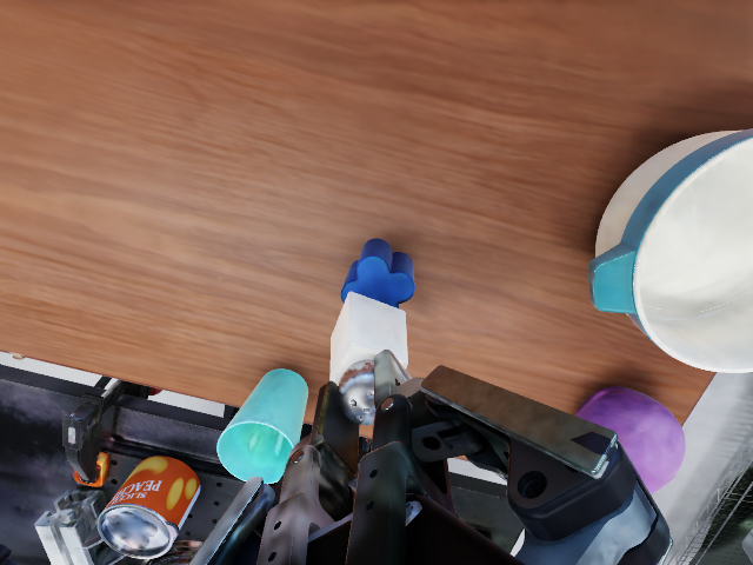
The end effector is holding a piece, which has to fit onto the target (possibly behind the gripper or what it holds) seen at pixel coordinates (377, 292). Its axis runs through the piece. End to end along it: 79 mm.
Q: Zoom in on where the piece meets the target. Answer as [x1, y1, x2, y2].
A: [210, 170, 490, 450]
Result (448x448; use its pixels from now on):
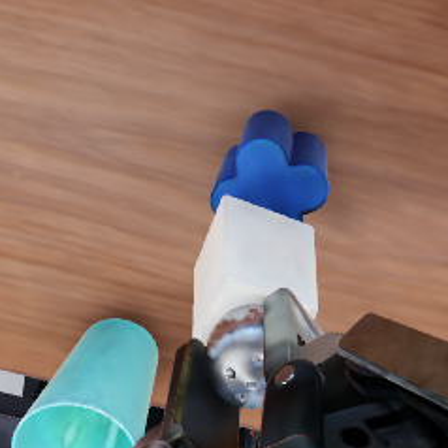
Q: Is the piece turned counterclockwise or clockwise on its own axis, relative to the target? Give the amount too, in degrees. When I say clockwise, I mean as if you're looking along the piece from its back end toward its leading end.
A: Counterclockwise, 10.6 degrees
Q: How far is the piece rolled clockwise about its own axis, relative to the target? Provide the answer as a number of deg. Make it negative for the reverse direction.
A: -10.6
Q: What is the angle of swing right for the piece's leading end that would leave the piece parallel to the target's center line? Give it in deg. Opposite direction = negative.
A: 3.7
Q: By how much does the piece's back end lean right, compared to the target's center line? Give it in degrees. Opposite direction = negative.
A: 3.7
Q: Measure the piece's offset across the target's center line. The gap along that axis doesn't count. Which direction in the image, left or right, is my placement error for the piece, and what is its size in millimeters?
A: Left, 2.7 mm
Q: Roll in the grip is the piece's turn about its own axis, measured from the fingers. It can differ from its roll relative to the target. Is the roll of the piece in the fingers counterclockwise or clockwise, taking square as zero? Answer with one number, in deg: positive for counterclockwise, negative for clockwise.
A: 34.3
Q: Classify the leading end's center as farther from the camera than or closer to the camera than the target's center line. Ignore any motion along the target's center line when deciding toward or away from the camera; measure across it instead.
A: Farther
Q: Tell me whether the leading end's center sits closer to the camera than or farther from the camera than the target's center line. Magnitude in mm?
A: Farther, 17.0 mm
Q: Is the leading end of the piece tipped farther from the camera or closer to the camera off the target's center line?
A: Farther
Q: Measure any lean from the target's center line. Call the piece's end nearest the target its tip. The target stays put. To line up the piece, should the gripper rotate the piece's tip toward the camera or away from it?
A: Rotate the tip 2.1° toward the camera.
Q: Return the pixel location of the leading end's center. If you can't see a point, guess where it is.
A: (253, 247)
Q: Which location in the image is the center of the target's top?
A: (269, 195)
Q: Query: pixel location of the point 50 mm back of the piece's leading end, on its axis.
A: (252, 321)
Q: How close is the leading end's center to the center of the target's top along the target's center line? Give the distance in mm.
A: 8.8 mm
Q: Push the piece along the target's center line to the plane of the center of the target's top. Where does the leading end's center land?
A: (255, 236)
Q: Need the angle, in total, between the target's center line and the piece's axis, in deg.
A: 4.3 degrees
